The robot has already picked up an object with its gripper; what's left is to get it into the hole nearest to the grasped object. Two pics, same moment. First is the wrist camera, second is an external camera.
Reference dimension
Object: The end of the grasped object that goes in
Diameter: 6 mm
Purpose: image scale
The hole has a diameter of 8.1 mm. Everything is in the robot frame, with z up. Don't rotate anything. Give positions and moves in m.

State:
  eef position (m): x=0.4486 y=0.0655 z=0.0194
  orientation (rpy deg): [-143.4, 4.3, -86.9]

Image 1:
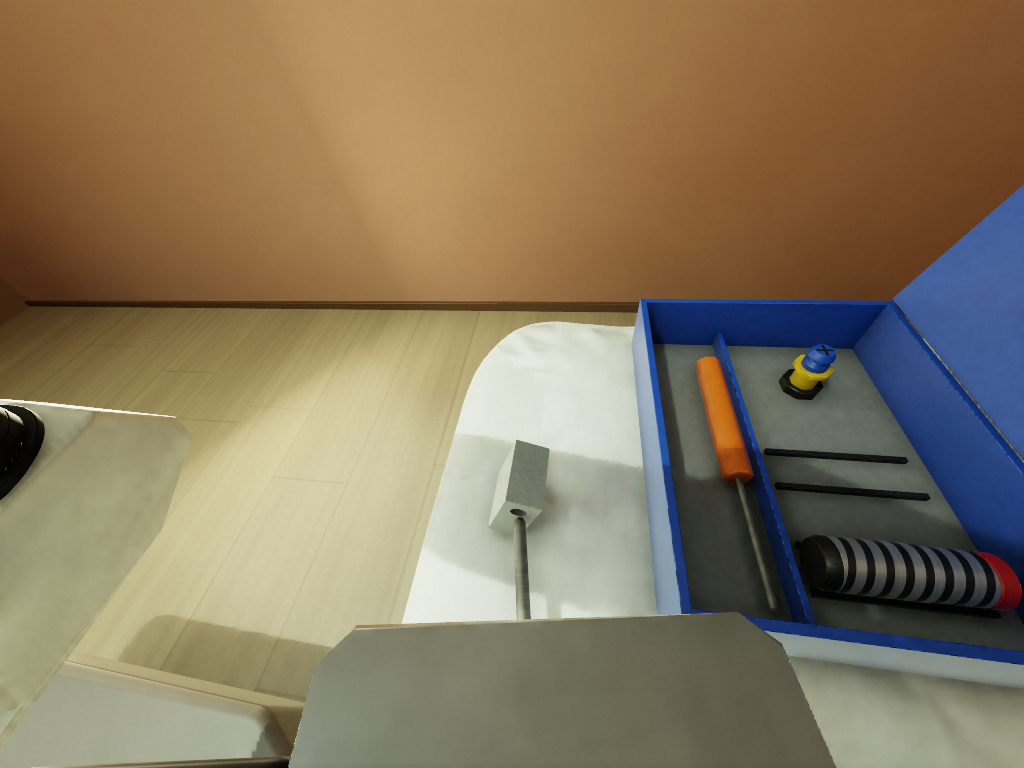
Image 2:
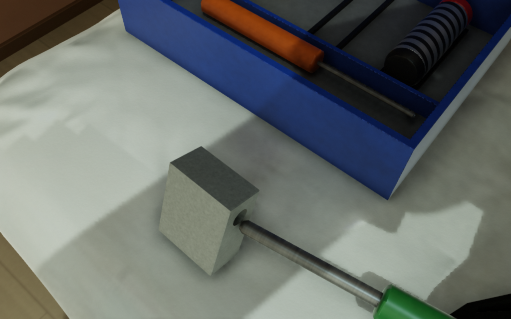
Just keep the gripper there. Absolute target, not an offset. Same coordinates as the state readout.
x=0.4486 y=0.0655 z=0.0194
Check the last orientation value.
[-143.4, 4.3, -86.9]
